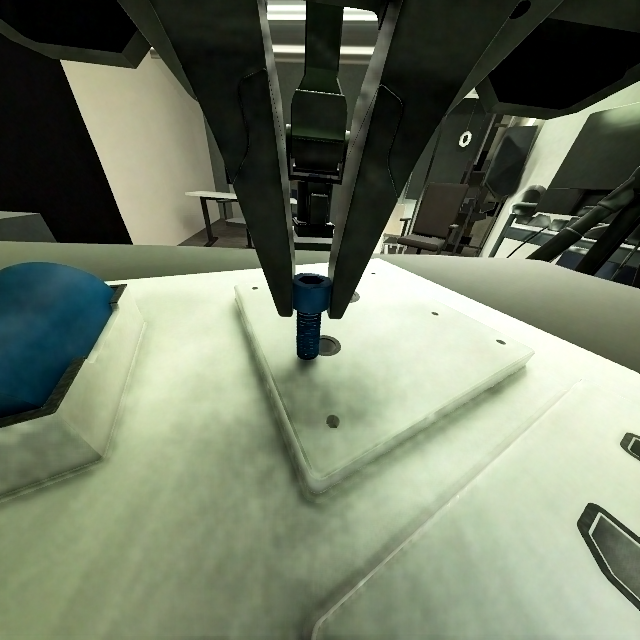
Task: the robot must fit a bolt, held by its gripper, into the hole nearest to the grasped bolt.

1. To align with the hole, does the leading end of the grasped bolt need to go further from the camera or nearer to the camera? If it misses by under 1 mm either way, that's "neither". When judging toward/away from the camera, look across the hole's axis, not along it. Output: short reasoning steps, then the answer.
Lower end at [307, 353], hole at [324, 344]
Gap along the axis ≈ 0.7 mm
Pushed straight in, it lands at [307, 354]
Its miss has a component of 11.4 px nearer to the camera
Scale that way ≈ 1.71 px/mm
Offset = 11.4 / 1.71 = 6.7 mm
Answer: Further
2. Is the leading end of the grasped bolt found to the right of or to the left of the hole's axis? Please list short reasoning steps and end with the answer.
Lower end at [307, 353], hole at [324, 344]
Gap along the axis ≈ 0.7 mm
Pushed straight in, it lands at [307, 354]
Its miss has a component of 16.5 px to the left
Scale that way ≈ 2.58 px/mm
Offset = 16.5 / 2.58 = 6.4 mm
Answer: Left
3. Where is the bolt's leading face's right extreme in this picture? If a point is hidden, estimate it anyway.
[318, 354]
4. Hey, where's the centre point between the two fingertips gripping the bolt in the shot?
[313, 313]
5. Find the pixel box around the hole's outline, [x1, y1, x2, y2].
[314, 338, 335, 352]
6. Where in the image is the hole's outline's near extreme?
[324, 352]
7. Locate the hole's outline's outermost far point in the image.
[325, 338]
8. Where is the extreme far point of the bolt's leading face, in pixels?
[308, 346]
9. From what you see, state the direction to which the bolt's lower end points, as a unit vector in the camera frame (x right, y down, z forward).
[-0.08, 0.85, 0.53]
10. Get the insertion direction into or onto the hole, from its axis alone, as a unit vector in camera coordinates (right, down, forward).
[-0.08, 0.84, 0.54]
